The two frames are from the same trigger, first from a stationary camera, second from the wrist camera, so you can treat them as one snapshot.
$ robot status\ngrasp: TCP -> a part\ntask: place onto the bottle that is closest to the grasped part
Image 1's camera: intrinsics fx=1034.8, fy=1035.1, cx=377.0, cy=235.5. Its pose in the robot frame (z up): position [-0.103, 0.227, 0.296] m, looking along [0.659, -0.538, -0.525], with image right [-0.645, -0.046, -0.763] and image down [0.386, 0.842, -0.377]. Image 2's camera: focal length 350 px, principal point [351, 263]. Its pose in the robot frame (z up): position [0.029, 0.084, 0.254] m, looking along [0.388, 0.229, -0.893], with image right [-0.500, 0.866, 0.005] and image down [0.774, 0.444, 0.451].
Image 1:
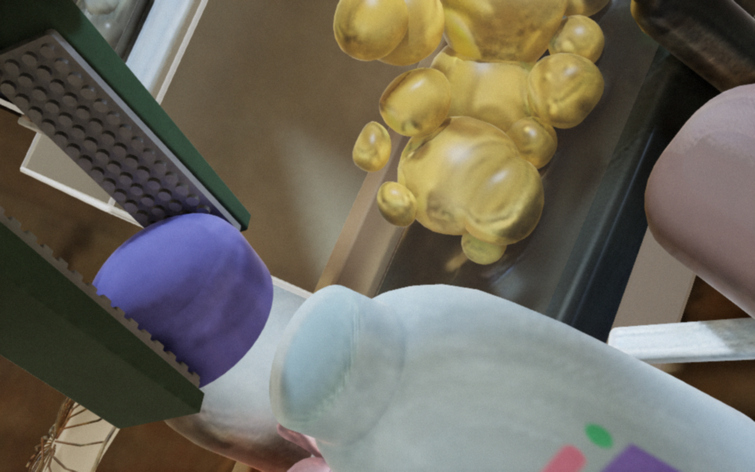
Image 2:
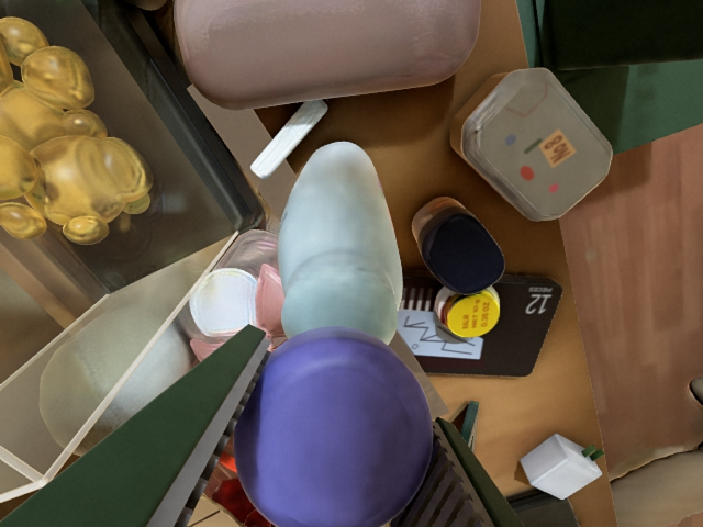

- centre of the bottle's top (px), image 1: [313, 355]
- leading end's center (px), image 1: [193, 319]
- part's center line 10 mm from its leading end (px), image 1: [171, 294]
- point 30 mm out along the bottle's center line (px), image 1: [211, 315]
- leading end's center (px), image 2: [332, 411]
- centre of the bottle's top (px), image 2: [339, 321]
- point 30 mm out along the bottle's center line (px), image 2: [336, 393]
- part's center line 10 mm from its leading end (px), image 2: [335, 431]
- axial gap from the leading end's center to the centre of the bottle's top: 32.6 mm
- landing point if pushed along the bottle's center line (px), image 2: [337, 329]
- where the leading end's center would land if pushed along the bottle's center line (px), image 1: [304, 363]
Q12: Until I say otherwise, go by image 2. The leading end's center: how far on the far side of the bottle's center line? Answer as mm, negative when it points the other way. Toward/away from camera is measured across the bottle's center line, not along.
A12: +3.4
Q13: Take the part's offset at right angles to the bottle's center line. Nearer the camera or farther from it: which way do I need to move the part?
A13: Nearer the camera.
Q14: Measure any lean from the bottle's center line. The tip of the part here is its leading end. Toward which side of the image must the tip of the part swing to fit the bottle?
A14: Right
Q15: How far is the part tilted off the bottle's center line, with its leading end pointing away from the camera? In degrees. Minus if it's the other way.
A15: +27
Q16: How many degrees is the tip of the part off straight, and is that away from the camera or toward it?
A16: 27°, away from the camera
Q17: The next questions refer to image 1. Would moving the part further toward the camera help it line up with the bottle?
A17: Yes
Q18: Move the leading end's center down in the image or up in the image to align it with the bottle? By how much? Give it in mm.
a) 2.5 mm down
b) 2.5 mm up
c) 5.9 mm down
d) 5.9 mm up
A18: b
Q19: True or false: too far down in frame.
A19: True
